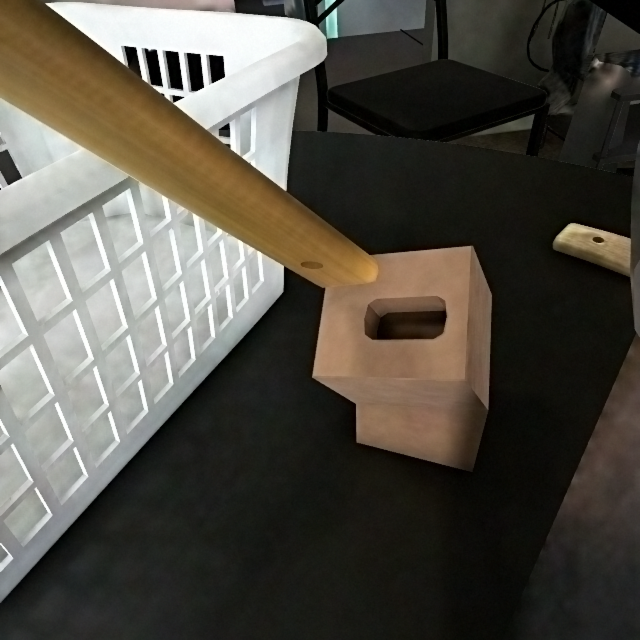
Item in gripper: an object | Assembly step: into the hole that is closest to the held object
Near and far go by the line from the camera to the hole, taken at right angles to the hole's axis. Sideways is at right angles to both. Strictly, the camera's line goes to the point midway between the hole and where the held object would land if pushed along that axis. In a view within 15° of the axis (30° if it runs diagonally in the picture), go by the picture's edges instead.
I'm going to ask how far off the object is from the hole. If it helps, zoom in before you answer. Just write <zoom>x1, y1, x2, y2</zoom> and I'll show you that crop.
<zoom>140, 110, 480, 450</zoom>
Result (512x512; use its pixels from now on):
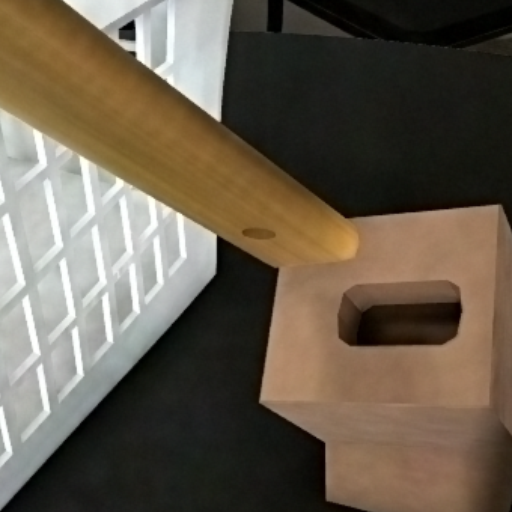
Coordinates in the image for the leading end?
(315, 249)
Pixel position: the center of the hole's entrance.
(397, 313)
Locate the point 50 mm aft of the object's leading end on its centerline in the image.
(145, 132)
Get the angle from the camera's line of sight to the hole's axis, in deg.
27.8°
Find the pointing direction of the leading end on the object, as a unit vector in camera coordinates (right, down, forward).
[0.50, 0.24, 0.83]
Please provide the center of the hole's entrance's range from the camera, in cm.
14.8 cm
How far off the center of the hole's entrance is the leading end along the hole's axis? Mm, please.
12.9 mm
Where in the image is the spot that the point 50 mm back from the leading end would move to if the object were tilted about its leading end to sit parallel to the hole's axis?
(171, 86)
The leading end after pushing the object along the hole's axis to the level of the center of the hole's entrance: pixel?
(340, 277)
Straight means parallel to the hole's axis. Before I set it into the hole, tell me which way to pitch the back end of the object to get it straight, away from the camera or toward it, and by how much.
Away from the camera by 3.0°
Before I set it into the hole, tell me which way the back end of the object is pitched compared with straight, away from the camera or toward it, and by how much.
Toward the camera by 3.0°
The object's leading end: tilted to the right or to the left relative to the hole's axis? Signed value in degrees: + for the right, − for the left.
7.5
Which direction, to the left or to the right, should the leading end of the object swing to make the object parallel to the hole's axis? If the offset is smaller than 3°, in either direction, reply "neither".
left
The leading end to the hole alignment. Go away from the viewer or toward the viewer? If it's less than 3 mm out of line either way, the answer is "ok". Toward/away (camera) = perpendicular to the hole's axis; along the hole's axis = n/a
toward
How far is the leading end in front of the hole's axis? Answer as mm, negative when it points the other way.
-14.5
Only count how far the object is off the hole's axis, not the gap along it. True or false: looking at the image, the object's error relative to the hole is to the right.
False
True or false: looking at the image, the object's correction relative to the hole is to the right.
True
